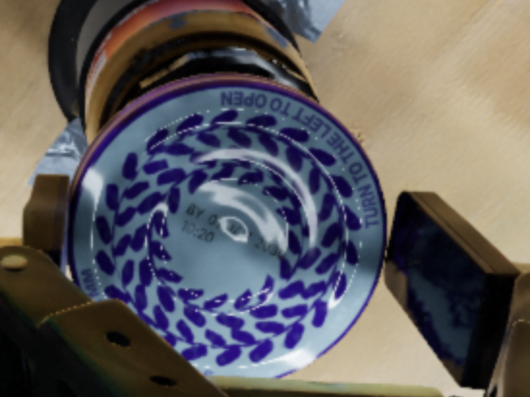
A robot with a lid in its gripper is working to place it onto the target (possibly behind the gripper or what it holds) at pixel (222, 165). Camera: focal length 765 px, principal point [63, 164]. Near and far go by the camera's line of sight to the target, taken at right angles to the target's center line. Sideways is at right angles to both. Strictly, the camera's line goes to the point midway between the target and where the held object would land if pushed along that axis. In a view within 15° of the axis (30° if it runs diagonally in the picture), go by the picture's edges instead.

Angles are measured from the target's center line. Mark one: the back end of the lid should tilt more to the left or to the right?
left

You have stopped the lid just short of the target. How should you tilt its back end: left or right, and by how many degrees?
Left, 4°

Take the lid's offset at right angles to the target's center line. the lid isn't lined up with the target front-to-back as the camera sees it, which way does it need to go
back, away from the camera

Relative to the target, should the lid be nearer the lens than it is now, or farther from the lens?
Farther

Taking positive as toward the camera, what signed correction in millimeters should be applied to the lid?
-4.1 mm

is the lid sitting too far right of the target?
no

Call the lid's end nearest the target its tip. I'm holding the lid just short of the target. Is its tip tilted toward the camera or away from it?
Away from the camera.
